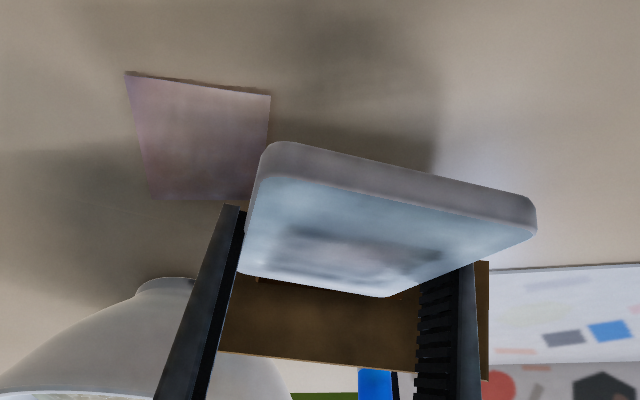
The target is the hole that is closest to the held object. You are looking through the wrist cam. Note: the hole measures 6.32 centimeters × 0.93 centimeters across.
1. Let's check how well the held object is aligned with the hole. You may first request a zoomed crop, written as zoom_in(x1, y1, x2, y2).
zoom_in(140, 90, 450, 400)
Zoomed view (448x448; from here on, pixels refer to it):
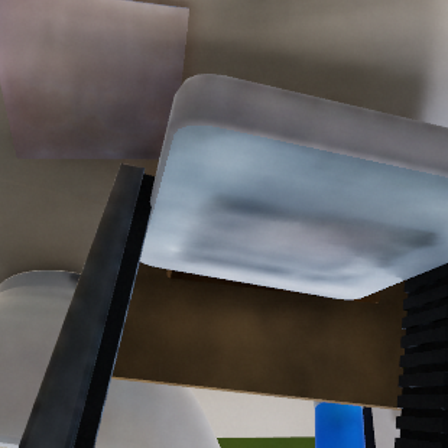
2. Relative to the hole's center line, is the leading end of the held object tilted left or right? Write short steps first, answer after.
Leading end at (249, 269)
50 mm back along its center line: (304, 220)
If it were straight, that would be at (274, 248)
The difference has a component of 31.1 px right
At about 4.91 px/mm, that's 31.1 / 4.91 = 6.3 mm
Its rear end leans asin(6.3 / 50) = 7° that way, so its leading end points left
Answer: left
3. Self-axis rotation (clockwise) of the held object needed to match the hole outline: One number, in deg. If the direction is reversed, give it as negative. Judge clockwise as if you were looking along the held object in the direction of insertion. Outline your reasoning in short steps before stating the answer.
Across its leading end, its midline runs from (145, 250) to (347, 286)
Matched to the hole, that would run from (145, 254) to (347, 283)
So it's rolled about 2° clockwise
Answer: -2
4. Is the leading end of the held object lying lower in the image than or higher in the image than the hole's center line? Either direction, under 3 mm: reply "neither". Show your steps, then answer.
Leading end at (249, 269), hole at (275, 274)
Gap along the axis ≈ 9.1 mm
Pushed straight in, it lands at (246, 272)
Its miss has a component of 2.4 px up in the image
Scale that way ≈ 3.46 px/mm
Offset = 2.4 / 3.46 = 0.7 mm
Answer: neither
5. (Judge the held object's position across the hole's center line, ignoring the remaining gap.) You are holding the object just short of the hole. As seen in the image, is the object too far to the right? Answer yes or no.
No
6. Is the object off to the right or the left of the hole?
It's off to the left.
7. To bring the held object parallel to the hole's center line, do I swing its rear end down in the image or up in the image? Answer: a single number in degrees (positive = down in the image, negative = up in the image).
7
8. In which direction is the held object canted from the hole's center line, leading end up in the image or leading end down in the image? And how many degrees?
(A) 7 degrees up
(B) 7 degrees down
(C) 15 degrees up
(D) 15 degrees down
B
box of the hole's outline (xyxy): [166, 245, 381, 303]
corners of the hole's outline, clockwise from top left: (170, 245), (381, 272), (379, 303), (166, 277)
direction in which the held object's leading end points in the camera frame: [-0.24, 0.36, 0.90]
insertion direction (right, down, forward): [-0.11, 0.26, 0.96]
